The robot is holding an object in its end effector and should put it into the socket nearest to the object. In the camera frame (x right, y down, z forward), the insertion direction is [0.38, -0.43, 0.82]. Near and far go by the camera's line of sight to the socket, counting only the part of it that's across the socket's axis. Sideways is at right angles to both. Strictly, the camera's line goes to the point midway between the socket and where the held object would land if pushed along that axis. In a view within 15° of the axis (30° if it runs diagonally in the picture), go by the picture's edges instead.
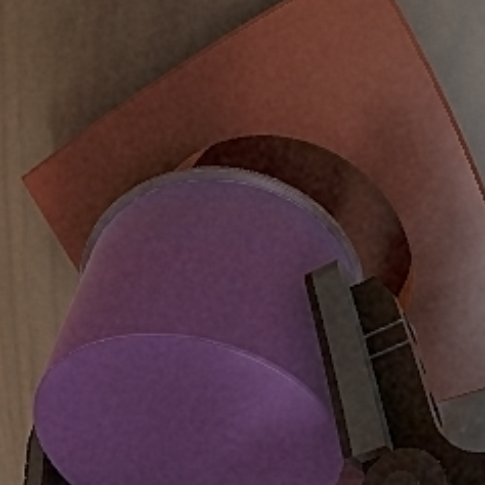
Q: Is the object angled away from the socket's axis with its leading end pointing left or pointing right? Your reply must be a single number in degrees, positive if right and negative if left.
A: -12
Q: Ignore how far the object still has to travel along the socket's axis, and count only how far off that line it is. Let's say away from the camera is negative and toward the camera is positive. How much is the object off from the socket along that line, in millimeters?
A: -7.1 mm
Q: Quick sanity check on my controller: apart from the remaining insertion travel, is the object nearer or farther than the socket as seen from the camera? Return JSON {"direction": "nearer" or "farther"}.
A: {"direction": "farther"}
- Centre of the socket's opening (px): (270, 276)
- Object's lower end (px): (219, 301)
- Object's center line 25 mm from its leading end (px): (205, 364)
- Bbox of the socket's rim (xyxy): [143, 135, 412, 389]
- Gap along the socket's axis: 13.3 mm
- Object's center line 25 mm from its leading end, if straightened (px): (183, 354)
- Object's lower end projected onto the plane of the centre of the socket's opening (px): (235, 279)
